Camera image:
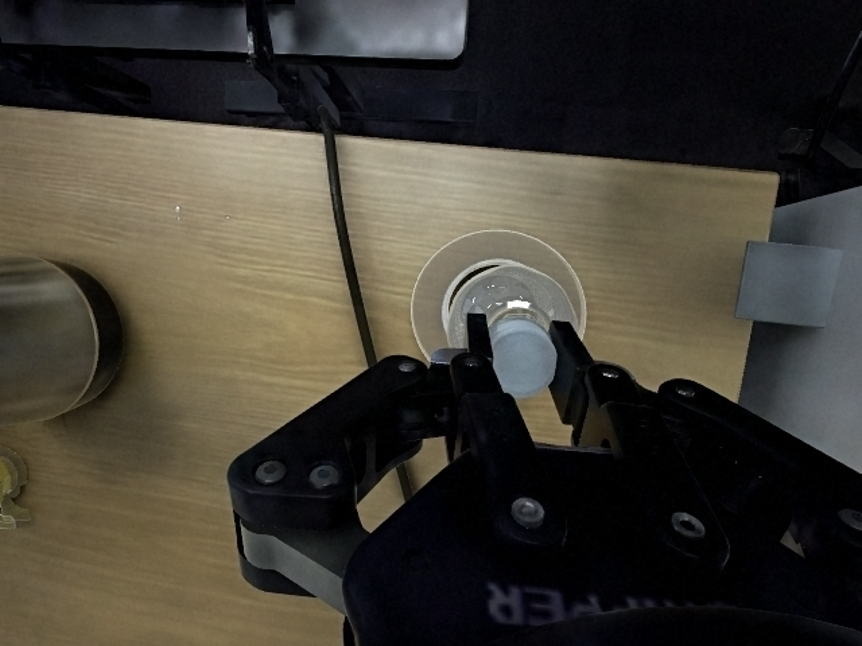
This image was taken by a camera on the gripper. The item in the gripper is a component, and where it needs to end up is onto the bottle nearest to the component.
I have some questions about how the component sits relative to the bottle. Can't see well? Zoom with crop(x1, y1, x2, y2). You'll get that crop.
crop(460, 270, 610, 420)
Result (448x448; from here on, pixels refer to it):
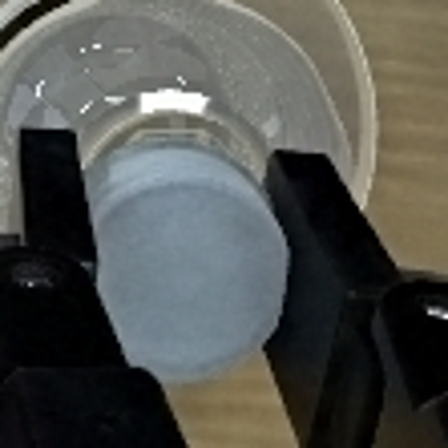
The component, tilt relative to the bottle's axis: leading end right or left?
Left
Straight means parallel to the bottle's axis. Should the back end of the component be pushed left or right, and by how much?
Left, 5°
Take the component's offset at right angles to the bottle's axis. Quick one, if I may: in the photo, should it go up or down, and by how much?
Up, 4 mm
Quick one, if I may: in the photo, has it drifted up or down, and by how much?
Down, 4 mm
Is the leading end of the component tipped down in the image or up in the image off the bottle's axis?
Up
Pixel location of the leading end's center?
(162, 249)
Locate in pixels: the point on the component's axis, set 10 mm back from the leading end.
(175, 276)
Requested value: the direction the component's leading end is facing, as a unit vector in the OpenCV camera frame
[0.03, -0.26, 0.97]
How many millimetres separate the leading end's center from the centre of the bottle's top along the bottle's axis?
Hard to tell when looking along the axis: about 0 to 9 mm. A look from the side would settle it.
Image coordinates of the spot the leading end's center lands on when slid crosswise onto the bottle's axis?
(181, 217)
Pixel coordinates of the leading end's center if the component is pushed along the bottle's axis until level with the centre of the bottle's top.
(158, 242)
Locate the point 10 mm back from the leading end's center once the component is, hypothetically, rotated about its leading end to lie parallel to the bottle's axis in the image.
(169, 261)
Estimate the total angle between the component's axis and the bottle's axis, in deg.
11°
